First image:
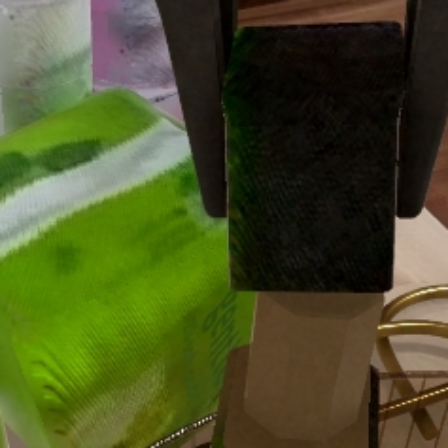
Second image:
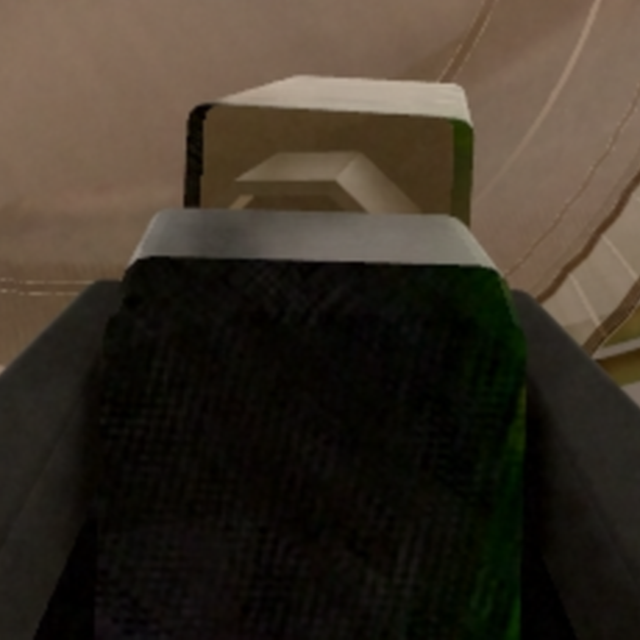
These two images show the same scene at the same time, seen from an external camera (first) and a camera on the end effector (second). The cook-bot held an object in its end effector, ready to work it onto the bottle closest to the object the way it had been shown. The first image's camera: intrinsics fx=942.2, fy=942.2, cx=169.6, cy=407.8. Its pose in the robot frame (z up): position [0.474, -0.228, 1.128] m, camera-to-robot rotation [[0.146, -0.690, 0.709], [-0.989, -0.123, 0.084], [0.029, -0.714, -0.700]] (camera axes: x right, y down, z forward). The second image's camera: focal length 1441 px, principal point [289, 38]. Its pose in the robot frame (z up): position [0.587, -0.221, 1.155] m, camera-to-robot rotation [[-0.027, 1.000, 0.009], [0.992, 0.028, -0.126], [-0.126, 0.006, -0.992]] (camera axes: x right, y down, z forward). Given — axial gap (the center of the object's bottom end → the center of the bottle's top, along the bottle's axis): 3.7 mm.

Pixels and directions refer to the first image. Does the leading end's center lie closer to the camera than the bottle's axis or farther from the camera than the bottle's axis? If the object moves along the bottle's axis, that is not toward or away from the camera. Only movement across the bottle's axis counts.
Farther

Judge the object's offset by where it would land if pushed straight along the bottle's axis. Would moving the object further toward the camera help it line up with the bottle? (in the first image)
Yes

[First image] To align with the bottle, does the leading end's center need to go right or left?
Right

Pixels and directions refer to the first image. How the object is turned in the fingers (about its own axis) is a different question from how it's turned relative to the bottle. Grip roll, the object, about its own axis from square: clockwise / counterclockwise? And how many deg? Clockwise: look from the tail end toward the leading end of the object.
0°
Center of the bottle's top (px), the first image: [320, 279]
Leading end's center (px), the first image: [313, 238]
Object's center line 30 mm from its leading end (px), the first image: [314, 79]
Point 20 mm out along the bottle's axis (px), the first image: [338, 179]
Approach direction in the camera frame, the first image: [-0.03, 0.71, 0.70]
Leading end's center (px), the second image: [304, 391]
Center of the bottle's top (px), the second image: [287, 303]
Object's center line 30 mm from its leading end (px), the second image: [309, 500]
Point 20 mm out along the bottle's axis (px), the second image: [253, 353]
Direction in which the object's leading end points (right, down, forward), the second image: [0.00, 0.01, 1.00]
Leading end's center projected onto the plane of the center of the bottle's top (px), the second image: [309, 381]
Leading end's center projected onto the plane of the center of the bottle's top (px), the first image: [310, 255]

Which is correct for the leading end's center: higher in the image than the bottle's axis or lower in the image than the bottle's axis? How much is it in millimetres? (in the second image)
Lower, 6.9 mm

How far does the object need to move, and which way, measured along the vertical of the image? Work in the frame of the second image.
6.9 mm toward the top
